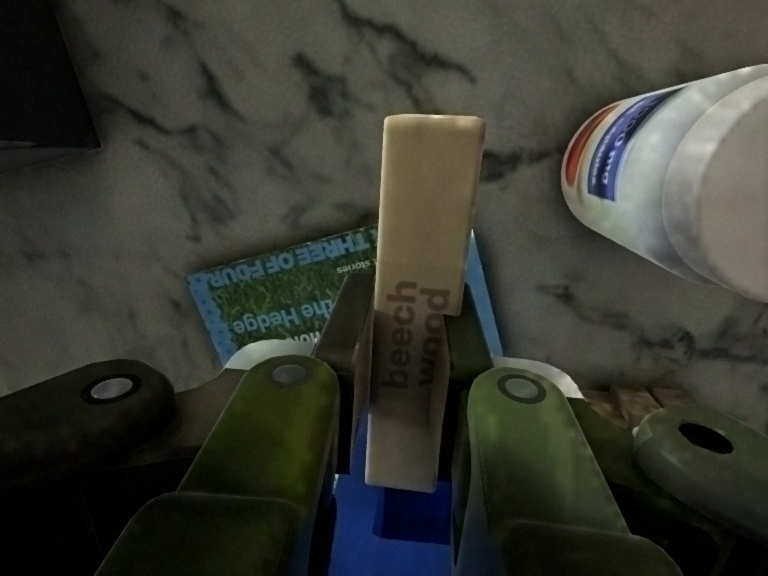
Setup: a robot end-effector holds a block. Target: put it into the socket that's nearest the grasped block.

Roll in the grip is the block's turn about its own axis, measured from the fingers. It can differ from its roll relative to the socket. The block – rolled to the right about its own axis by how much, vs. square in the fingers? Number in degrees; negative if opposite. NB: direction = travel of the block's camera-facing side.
-5
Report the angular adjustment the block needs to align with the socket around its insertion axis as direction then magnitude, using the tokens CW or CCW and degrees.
CCW 2
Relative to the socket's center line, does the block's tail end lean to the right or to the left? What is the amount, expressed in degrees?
right, 1°
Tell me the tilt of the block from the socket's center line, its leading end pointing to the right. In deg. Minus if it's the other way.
-1
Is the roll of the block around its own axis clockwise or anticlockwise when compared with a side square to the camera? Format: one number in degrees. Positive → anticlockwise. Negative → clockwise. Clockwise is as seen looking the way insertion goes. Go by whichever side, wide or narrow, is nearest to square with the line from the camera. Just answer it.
-3
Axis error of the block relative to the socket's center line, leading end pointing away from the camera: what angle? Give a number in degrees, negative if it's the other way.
5
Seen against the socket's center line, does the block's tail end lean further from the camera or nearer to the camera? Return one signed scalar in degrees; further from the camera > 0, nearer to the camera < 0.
-5
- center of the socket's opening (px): [418, 492]
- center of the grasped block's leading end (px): [405, 449]
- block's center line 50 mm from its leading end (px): [417, 248]
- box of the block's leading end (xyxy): [364, 412, 439, 496]
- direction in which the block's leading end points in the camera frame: [-0.03, 0.92, 0.38]
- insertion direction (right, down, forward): [-0.02, 0.95, 0.30]
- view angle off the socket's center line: 48°
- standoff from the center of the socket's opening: 12.4 mm
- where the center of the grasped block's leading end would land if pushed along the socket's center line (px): [403, 491]
